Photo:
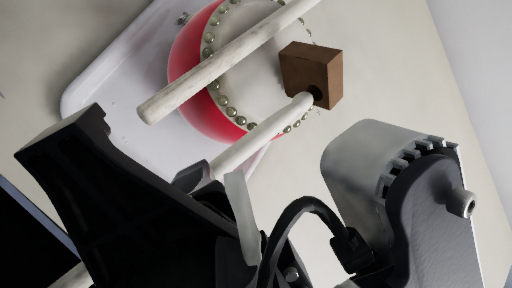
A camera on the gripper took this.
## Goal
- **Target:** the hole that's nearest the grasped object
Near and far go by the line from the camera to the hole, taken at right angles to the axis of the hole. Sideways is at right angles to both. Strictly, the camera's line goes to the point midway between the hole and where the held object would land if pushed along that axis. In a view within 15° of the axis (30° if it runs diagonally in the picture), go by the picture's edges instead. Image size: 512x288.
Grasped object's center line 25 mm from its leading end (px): [288, 113]
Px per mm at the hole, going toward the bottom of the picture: 1.3
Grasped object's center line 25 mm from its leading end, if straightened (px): [291, 113]
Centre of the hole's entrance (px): [314, 93]

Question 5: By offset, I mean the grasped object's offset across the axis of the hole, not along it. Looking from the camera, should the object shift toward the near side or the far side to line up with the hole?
Near side
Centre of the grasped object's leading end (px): [310, 95]

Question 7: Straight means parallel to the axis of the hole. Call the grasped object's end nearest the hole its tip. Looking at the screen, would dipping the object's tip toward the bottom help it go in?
No

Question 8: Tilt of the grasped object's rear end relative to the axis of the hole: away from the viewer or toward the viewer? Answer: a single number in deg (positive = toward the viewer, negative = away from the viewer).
-7

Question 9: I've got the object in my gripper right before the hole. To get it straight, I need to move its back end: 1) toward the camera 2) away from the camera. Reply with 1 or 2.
1
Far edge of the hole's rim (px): [309, 97]
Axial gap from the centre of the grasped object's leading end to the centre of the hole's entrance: 2.5 mm
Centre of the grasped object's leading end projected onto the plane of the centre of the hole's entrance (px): [312, 93]
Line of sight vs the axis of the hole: 50 deg
